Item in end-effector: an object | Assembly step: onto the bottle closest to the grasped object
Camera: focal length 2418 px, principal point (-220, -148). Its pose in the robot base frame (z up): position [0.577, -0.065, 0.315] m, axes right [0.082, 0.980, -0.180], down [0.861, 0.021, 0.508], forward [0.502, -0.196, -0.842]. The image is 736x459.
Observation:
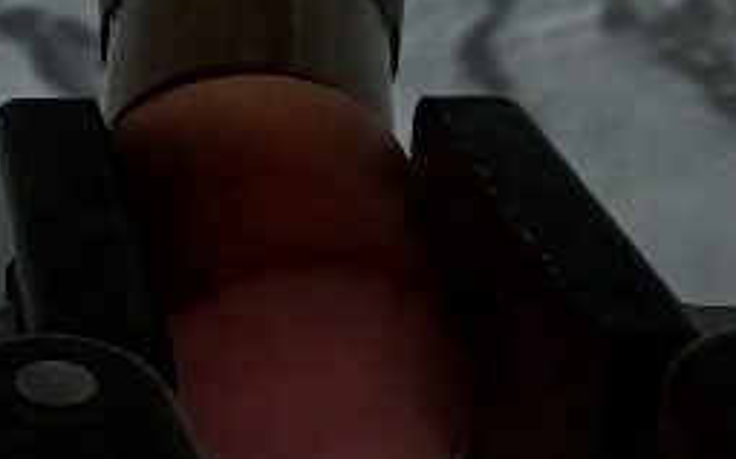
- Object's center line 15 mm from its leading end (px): (274, 366)

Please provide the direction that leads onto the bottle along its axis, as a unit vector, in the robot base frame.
[0.00, 0.00, -1.00]
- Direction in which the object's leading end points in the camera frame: [0.01, -0.47, 0.88]
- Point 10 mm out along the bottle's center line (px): (241, 279)

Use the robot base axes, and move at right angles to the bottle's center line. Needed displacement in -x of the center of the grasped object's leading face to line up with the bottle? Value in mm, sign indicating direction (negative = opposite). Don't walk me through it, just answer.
-0.1

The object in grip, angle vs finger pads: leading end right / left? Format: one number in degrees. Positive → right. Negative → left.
1
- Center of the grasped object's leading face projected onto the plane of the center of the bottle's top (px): (238, 185)

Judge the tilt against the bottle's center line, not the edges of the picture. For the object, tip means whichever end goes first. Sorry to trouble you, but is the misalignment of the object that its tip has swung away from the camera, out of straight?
Yes

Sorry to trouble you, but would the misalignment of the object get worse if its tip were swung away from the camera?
Yes
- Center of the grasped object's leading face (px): (237, 223)

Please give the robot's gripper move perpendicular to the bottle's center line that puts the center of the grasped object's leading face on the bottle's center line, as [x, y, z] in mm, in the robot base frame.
[0.1, 0.4, 0.0]
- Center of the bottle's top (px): (243, 186)
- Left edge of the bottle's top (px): (92, 178)
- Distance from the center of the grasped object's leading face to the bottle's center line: 0.4 mm
